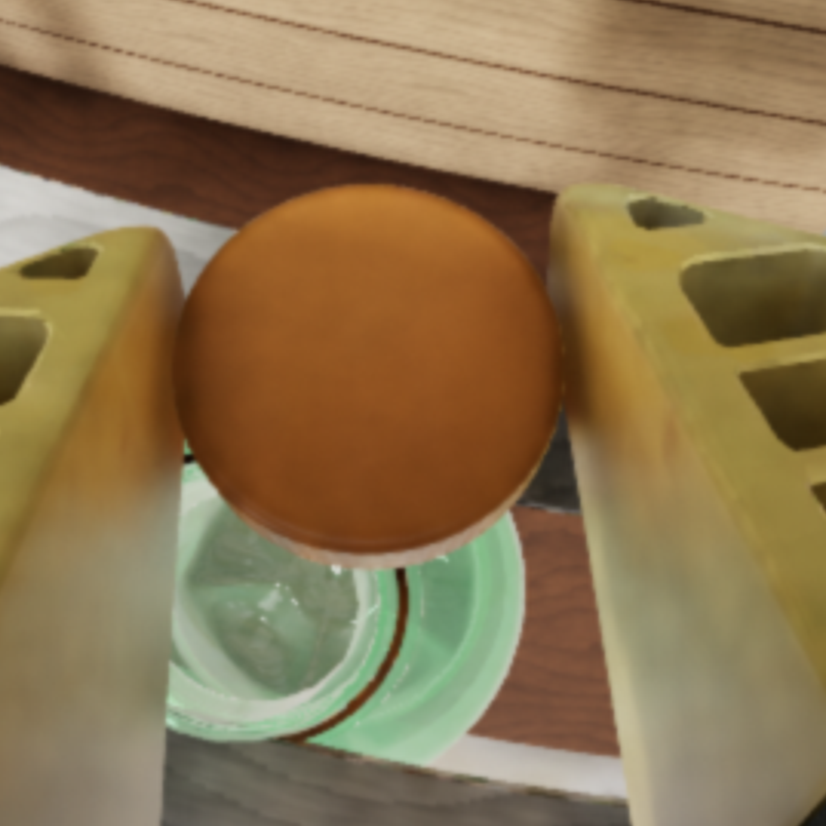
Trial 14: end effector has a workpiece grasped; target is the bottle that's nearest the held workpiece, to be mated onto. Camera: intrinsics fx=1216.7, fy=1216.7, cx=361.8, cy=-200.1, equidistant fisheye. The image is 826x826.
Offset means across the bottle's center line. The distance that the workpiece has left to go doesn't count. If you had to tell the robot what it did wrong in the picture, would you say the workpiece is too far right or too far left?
I'd say it's too far right.

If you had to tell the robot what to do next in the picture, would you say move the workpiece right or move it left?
I'd say move it left.

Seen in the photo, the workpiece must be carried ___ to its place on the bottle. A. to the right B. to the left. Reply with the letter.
B

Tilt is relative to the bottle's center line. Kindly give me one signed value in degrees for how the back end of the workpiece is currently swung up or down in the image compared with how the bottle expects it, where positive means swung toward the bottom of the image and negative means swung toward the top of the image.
-5°

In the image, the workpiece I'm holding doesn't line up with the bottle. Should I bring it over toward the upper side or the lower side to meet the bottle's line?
lower
